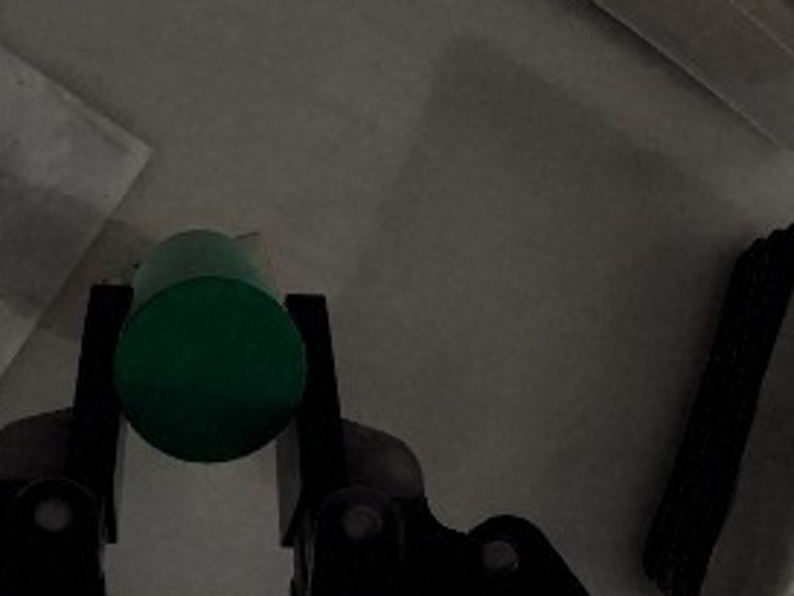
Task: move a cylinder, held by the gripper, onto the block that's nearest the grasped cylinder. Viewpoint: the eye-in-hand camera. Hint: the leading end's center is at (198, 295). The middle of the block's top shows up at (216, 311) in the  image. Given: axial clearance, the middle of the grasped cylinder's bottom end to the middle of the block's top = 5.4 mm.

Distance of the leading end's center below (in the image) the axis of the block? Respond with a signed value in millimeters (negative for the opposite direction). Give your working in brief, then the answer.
Leading end at (198, 295), block at (216, 311)
Gap along the axis ≈ 5.4 mm
Pushed straight on, it lands at (193, 295)
Its miss has a component of 15.5 px toward the top of the picture
Scale that way ≈ 4.49 px/mm
Offset = 15.5 / 4.49 = 3.5 mm
Answer: -3.5
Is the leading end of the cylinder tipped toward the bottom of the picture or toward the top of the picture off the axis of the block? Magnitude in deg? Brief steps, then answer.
Leading end at (198, 295)
50 mm back along its center line: (208, 361)
If it were straight, that would be at (265, 293)
The difference has a component of 67.6 px toward the bottom of the picture
At about 6.31 px/mm, that's 67.6 / 6.31 = 10.7 mm
Its tail end leans asin(10.7 / 50) = 12° that way, so its leading end points toward the top of the picture
Answer: up, 12°
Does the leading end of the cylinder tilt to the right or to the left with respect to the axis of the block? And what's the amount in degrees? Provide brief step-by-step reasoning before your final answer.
Leading end at (198, 295)
50 mm back along its center line: (208, 361)
If it were straight, that would be at (265, 293)
The difference has a component of 53.6 px to the left
At about 6.16 px/mm, that's 53.6 / 6.16 = 8.7 mm
Its tail end leans asin(8.7 / 50) = 10° that way, so its leading end points to the right
Answer: right, 10°
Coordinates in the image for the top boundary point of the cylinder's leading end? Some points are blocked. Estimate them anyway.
(198, 229)
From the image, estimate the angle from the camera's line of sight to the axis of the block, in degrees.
13°
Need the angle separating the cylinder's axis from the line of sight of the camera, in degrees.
12°
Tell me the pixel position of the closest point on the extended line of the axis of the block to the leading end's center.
(222, 311)
